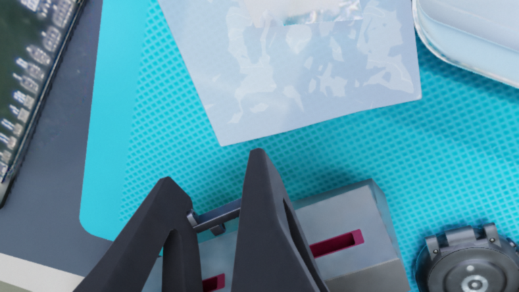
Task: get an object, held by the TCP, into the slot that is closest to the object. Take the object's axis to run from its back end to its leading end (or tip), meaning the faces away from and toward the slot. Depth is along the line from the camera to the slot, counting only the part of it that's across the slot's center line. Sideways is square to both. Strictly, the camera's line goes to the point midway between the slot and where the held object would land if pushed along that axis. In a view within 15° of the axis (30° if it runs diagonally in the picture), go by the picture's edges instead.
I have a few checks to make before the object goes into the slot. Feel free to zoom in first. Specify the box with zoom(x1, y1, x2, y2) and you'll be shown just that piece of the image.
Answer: zoom(120, 12, 400, 292)
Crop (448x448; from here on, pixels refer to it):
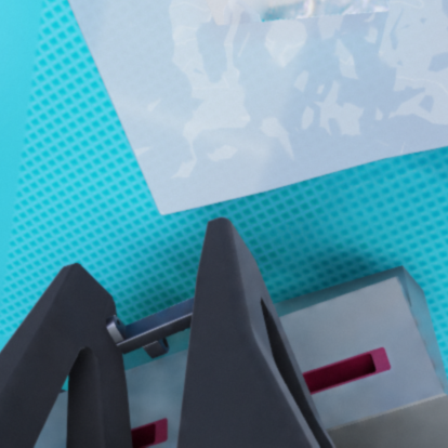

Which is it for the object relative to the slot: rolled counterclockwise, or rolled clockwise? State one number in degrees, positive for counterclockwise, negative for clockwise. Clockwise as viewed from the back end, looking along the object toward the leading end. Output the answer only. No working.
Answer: 3

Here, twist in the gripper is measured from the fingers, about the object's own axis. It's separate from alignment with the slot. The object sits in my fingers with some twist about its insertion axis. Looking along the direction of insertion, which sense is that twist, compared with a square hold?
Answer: Counterclockwise

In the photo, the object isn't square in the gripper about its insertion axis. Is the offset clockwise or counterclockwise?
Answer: Counterclockwise

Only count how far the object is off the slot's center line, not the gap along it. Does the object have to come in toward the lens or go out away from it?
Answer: in

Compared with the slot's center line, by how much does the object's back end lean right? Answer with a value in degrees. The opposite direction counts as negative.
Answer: -1

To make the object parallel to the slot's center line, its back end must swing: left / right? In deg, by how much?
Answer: Right, 1°
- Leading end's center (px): [198, 337]
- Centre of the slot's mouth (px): [310, 382]
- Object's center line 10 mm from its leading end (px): [174, 304]
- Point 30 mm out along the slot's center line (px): [256, 288]
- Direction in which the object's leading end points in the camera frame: [0.41, 0.71, 0.57]

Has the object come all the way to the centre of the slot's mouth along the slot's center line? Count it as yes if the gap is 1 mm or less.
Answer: No
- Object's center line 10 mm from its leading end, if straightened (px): [175, 304]
